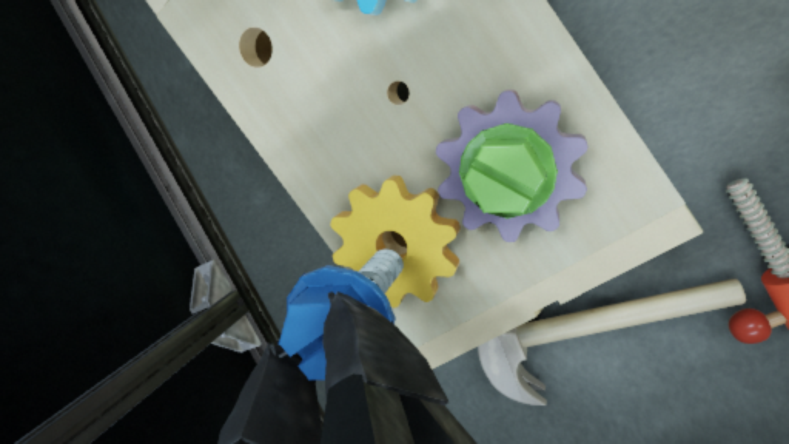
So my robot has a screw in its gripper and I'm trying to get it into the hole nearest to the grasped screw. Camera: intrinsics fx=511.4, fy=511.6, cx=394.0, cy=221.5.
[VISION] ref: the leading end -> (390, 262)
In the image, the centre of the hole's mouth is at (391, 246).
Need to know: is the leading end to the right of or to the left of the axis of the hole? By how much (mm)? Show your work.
Leading end at (390, 262), hole at (391, 246)
Gap along the axis ≈ 16.7 mm
Pushed straight in, it lands at (403, 246)
Its miss has a component of 12.8 px to the right
Scale that way ≈ 2.4 px/mm
Offset = 12.8 / 2.4 = 5.3 mm
=> Right, 5.3 mm
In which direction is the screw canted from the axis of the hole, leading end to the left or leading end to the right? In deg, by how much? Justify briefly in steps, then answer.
Leading end at (390, 262)
50 mm back along its center line: (334, 330)
If it were straight, that would be at (334, 328)
The difference has a component of 0.7 px to the left
At about 3.33 px/mm, that's 0.7 / 3.33 = 0.2 mm
Its tail end leans asin(0.2 / 50) = 0° that way
=> 0°
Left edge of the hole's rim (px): (375, 244)
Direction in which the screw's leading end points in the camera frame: [0.31, -0.31, 0.90]
